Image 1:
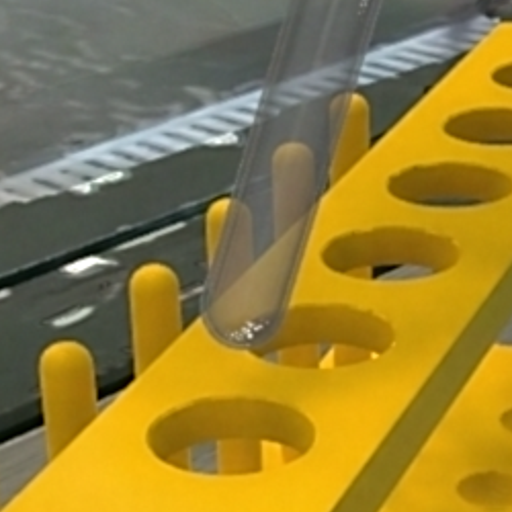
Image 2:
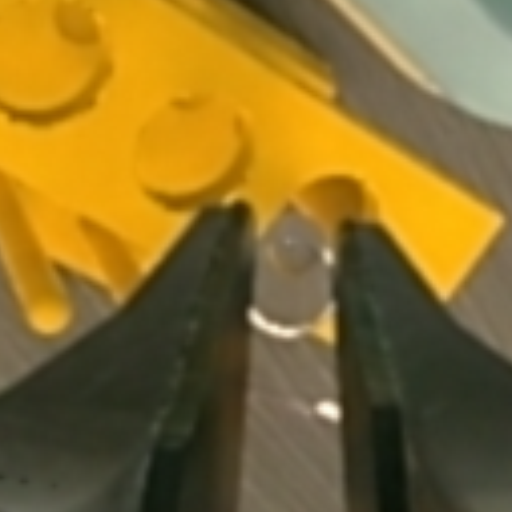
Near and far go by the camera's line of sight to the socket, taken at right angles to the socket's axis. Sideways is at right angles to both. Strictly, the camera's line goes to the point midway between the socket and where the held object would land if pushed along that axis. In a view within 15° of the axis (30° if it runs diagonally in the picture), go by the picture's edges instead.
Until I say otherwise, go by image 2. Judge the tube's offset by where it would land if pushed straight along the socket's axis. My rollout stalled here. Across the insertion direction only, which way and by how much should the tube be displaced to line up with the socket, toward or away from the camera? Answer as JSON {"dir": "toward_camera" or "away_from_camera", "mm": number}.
{"dir": "away_from_camera", "mm": 8.2}
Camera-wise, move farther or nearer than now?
Farther
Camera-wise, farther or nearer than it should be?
Nearer
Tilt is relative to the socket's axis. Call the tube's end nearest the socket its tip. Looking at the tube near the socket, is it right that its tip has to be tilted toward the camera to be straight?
Yes
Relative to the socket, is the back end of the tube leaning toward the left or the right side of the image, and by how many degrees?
Toward the left side, 2 degrees
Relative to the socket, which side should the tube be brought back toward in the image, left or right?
Right
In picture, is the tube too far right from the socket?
No
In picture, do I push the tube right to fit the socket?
Yes
